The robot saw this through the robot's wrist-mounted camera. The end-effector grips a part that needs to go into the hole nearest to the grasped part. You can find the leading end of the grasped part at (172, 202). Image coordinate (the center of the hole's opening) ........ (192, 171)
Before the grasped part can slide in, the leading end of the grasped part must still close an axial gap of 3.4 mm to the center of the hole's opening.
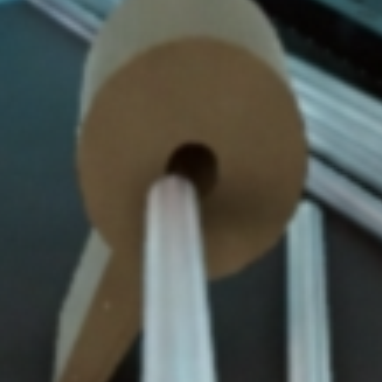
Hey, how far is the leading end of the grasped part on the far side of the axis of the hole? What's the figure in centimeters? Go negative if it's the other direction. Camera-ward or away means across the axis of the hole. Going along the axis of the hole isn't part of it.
0.47
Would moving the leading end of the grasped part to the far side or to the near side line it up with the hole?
Near side
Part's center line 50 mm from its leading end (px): (175, 288)
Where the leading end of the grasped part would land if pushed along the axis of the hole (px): (172, 195)
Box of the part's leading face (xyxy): [146, 174, 197, 228]
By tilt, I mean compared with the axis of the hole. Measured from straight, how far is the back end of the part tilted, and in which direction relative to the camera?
7°, toward the camera
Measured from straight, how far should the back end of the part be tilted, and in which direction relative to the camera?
7°, away from the camera
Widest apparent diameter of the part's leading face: 55 px
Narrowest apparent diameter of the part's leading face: 50 px
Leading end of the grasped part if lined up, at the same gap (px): (193, 178)
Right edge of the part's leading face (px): (197, 199)
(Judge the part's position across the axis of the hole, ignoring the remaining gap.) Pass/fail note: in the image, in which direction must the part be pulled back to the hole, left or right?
Right
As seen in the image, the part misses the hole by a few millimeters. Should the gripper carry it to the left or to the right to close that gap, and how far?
To the right, 5.1 mm
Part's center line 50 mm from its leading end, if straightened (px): (179, 318)
